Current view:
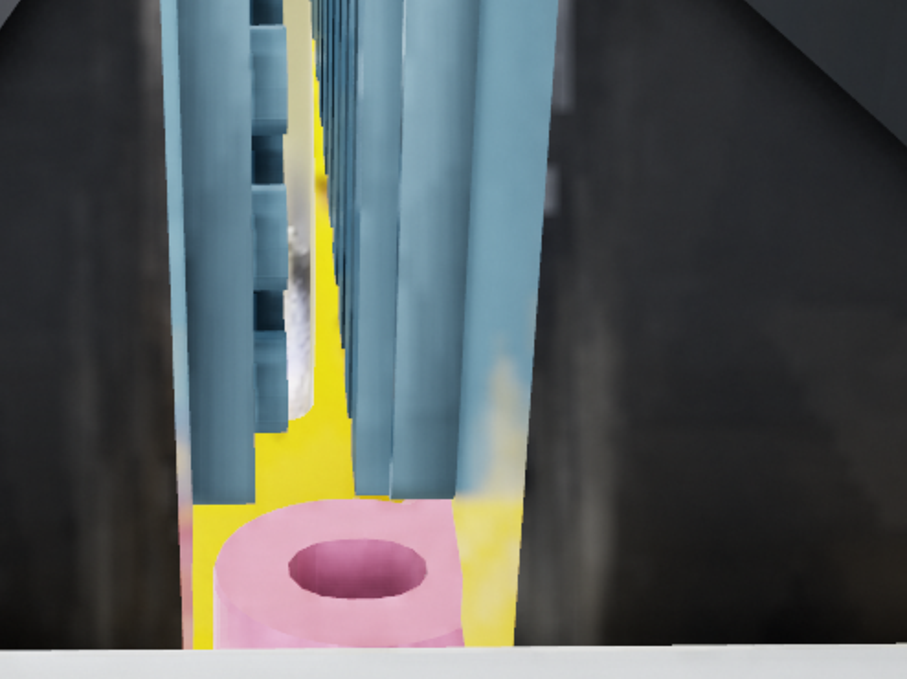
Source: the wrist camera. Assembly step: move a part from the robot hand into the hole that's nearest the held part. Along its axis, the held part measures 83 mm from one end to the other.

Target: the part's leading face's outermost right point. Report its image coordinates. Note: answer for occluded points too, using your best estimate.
(313, 408)

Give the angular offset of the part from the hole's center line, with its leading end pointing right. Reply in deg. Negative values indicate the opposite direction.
0

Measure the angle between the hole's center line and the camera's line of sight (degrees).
59°

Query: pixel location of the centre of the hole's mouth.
(357, 568)

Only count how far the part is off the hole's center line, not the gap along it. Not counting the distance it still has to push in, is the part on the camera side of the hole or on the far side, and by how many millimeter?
On the camera side, 3.3 mm.

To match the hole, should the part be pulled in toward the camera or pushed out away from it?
Pushed out

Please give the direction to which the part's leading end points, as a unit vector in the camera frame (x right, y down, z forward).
[0.04, 0.84, 0.54]

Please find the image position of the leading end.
(286, 407)

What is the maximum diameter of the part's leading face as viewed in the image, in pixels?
54 px

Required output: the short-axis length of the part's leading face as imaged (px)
30 px

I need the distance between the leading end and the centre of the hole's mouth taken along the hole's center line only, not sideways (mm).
13.5 mm

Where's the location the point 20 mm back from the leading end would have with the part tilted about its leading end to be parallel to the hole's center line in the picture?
(289, 104)

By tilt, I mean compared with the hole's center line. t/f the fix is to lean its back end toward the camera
false

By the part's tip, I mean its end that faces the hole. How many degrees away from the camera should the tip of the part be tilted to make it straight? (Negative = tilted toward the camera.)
-7°
